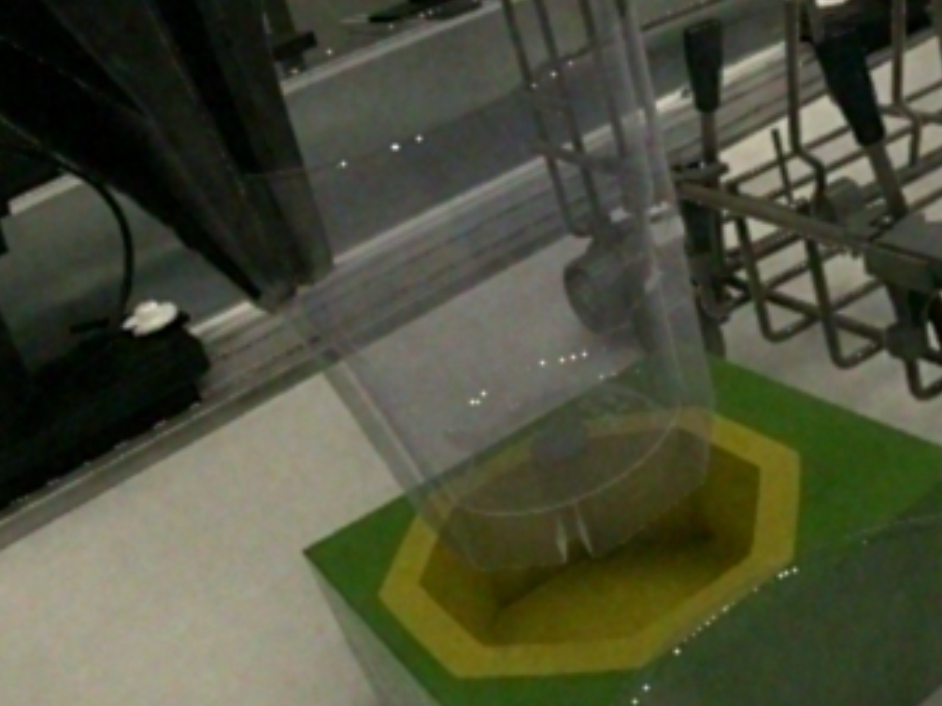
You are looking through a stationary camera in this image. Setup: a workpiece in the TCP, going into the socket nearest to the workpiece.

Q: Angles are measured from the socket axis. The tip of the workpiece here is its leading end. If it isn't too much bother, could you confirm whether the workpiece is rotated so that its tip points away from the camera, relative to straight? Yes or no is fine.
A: Yes
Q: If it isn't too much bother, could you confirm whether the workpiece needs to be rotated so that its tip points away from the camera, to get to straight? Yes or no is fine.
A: No
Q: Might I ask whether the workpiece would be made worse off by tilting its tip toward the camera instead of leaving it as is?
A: No
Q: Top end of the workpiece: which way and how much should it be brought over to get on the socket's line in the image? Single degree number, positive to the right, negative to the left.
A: 4°
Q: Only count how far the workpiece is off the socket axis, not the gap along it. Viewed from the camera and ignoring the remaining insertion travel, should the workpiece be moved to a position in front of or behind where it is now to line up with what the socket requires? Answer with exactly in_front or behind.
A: in_front
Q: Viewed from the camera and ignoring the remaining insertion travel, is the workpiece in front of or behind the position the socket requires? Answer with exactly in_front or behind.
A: behind
